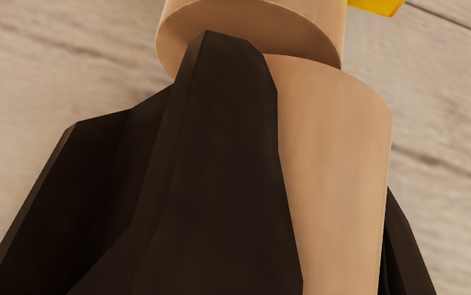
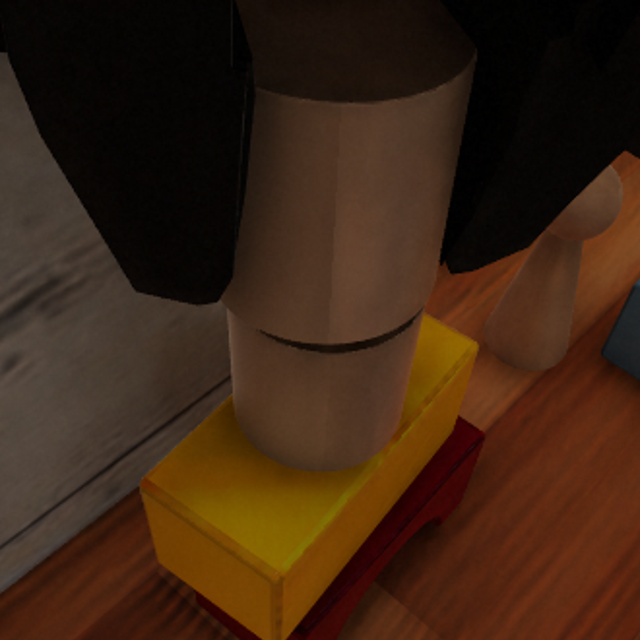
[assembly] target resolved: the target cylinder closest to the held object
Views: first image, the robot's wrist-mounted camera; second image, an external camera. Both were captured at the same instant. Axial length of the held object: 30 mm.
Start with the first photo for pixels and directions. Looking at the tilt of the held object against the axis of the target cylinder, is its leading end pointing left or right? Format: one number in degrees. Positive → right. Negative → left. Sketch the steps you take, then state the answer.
Leading end at (286, 115)
10 mm back along its center line: (272, 180)
If it were straight, that would be at (276, 180)
The difference has a component of 3.1 px left
At about 7.62 px/mm, that's 3.1 / 7.62 = 0.4 mm
Its rear end leans asin(0.4 / 10) = 2° that way, so its leading end points right
Answer: 2
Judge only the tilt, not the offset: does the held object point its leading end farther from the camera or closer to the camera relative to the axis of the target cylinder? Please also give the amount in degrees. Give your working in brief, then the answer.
If it were straight, the held object would be seen about 58° from end-on
It's seen about 61° from end-on
Its rear end leans 61 - 58 = 3° farther from the camera, so its leading end points closer to the camera
Answer: closer, 3°
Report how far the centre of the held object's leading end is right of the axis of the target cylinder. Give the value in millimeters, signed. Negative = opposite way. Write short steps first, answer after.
Leading end at (286, 115), target cylinder at (246, 65)
Gap along the axis ≈ 8.9 mm
Pushed straight on, it lands at (294, 64)
Its miss has a component of 46.8 px right
Scale that way ≈ 6.66 px/mm
Offset = 46.8 / 6.66 = 7.0 mm
Answer: 7.0
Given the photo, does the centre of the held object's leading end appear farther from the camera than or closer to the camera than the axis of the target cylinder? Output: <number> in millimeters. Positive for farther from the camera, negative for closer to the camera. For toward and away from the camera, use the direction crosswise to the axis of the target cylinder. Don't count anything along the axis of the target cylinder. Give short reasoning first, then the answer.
The first photo: leading end at (286, 115), target cylinder at (246, 65)
The second photo: leading end at (322, 264), target cylinder at (328, 275)
Let g be the gap along the axis, d the offset away from the first photo's camera, and s the offset to the right in the first photo
s ≈ 7.0 mm
In the first photo it looks 5.6 mm out along the axis: 0.81 g + 0.59 d - 0.03 s = 5.6
In the second photo it looks -0.8 mm across the axis (right is positive): -0.91 d - 0.4 s = -0.8
Solving: g = 8.8 mm, d = -2.2 mm
Answer: -2.2
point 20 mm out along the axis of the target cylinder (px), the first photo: (221, 184)
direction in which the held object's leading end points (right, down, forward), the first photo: [0.22, -0.88, 0.41]
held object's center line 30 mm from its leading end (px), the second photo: (332, 26)
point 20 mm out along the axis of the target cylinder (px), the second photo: (338, 154)
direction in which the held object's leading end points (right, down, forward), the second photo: [-0.08, 0.63, 0.77]
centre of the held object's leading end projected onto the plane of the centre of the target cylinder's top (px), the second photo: (318, 312)
